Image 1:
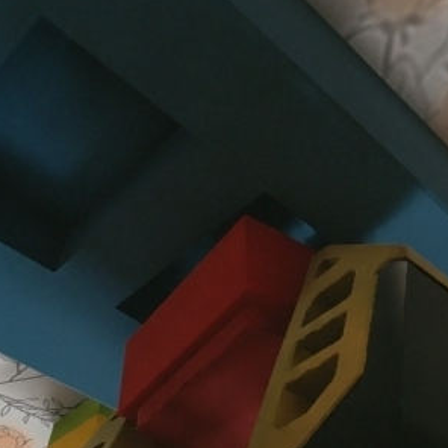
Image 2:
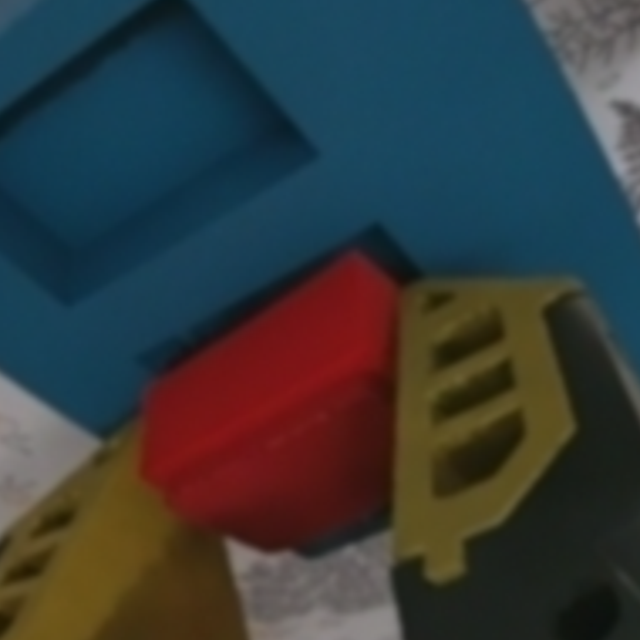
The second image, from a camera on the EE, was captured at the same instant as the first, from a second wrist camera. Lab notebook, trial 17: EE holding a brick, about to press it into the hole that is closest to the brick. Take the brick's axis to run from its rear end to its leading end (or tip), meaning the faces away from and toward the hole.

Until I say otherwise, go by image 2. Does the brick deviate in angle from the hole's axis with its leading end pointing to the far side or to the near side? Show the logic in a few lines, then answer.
If it were straight, the brick would be seen about 52° from end-on
It's seen about 50° from end-on
Its rear end leans 52 - 50 = 2° to the near side, so its leading end points to the far side
=> far side

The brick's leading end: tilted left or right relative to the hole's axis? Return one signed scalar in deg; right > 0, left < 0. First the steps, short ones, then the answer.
Leading end at (305, 370)
20 mm back along its center line: (312, 466)
If it were straight, that would be at (321, 467)
The difference has a component of 9.0 px left
At about 6.45 px/mm, that's 9.0 / 6.45 = 1.4 mm
Its rear end leans asin(1.4 / 20) = 4° that way, so its leading end points right
=> 4

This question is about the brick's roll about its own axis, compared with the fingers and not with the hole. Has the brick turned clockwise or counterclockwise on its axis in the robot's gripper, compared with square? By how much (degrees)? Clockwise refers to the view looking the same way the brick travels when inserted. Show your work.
Across its leading end, its midline runs from (209, 427) to (416, 301)
Square in the fingers, that would run from (197, 419) to (427, 311)
So it's rolled about 8° counterclockwise
=> counterclockwise, 8 degrees

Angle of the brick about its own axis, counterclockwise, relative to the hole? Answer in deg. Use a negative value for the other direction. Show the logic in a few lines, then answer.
Across its leading end, its midline runs from (209, 427) to (416, 301)
Matched to the hole, that would run from (196, 419) to (427, 312)
So it's rolled about 8° counterclockwise
=> 8
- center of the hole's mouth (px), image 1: (241, 293)
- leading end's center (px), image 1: (241, 310)
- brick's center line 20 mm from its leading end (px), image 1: (243, 386)
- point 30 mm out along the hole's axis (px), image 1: (232, 407)
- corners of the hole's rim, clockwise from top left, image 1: (114, 307), (264, 190), (374, 277), (223, 370)
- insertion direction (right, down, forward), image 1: [0.01, -0.70, 0.72]
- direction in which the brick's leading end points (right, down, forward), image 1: [-0.07, -0.70, 0.71]
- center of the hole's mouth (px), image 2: (304, 346)
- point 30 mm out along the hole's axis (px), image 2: (328, 490)
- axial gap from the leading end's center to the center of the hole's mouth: 5.4 mm
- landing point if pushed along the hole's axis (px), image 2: (301, 347)
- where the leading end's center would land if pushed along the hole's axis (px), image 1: (242, 292)
